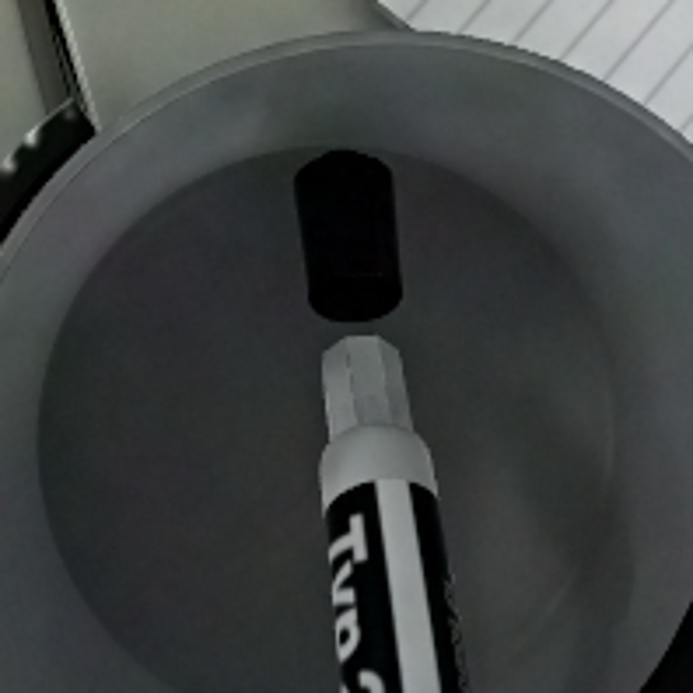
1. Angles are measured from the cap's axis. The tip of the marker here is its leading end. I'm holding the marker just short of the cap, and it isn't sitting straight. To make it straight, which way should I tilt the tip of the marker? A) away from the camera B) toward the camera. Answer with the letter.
B

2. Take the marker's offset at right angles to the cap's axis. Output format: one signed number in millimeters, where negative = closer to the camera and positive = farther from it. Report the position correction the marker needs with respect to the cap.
3.7

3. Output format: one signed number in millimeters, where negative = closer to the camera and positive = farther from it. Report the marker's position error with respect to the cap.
-3.7

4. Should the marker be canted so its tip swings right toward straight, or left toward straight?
Right

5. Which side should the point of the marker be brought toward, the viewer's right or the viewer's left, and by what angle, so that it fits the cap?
The viewer's right, 2.3°
